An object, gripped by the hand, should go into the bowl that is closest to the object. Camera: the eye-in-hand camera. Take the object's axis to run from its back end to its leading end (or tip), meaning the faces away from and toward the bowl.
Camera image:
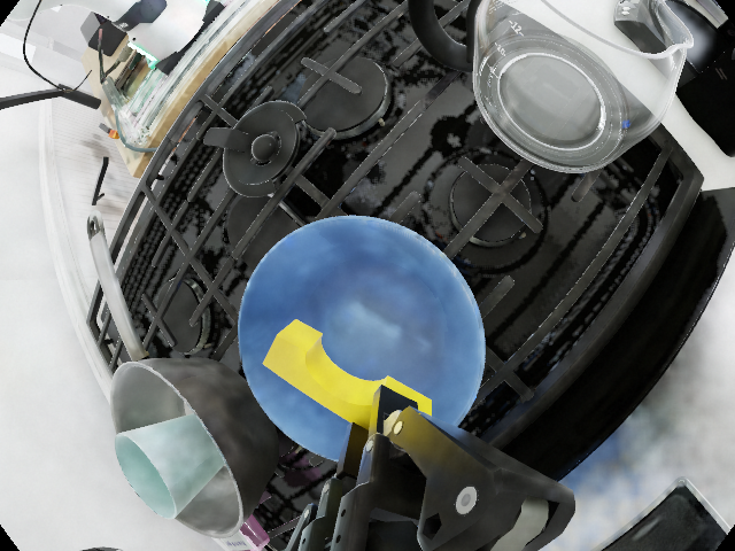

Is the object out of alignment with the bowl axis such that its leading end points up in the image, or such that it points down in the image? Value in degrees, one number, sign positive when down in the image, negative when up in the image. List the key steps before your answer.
Leading end at [354, 374]
20 mm back along its center line: [345, 392]
If it were straight, that would be at [343, 386]
The difference has a component of 6.3 px down in the image
At about 1.77 px/mm, that's 6.3 / 1.77 = 3.6 mm
Its back end leans asin(3.6 / 20) = 10° that way, so its leading end points up in the image
So: -10

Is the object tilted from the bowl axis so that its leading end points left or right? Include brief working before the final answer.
Leading end at [354, 374]
20 mm back along its center line: [345, 392]
If it were straight, that would be at [343, 386]
The difference has a component of 2.3 px right
At about 1.87 px/mm, that's 2.3 / 1.87 = 1.2 mm
Its back end leans asin(1.2 / 20) = 3° that way, so its leading end points left
So: Left

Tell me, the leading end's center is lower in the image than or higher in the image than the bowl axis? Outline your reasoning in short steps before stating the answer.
Leading end at [354, 374], bowl at [345, 352]
Gap along the axis ≈ 14.5 mm
Pushed straight in, it lands at [362, 366]
Its miss has a component of 12.6 px down in the image
Scale that way ≈ 1.54 px/mm
Offset = 12.6 / 1.54 = 8.2 mm
So: Lower
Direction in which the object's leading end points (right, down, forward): [0.20, -0.19, 0.96]
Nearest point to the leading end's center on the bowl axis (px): [336, 359]
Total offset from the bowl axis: 13.5 mm
